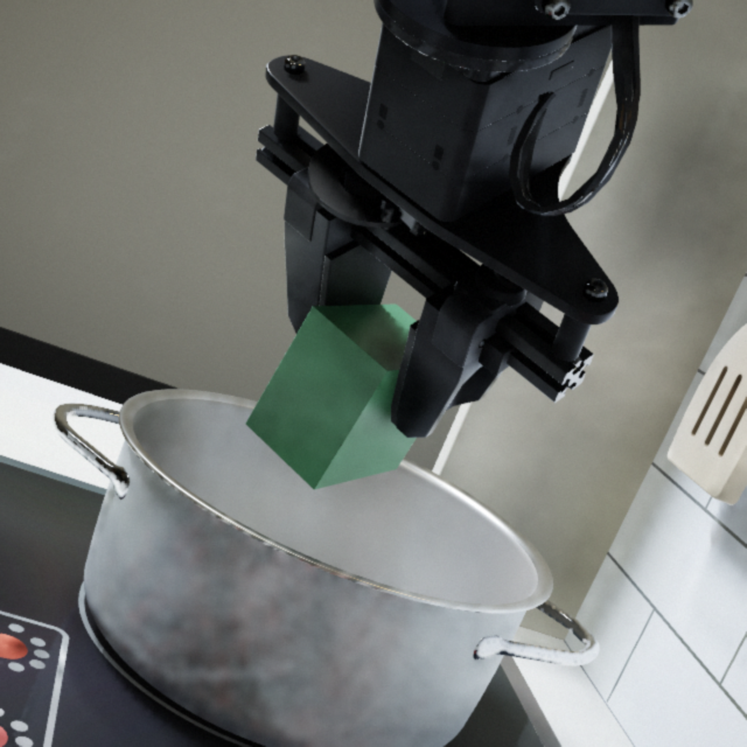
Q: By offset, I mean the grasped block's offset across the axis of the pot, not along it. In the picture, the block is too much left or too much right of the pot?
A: Too much left
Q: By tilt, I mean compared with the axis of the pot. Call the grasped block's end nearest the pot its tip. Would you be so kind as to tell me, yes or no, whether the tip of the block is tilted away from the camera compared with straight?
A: Yes
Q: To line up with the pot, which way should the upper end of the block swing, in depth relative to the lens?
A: Away from the lens
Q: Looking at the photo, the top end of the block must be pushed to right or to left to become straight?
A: left
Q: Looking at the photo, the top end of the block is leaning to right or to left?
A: right
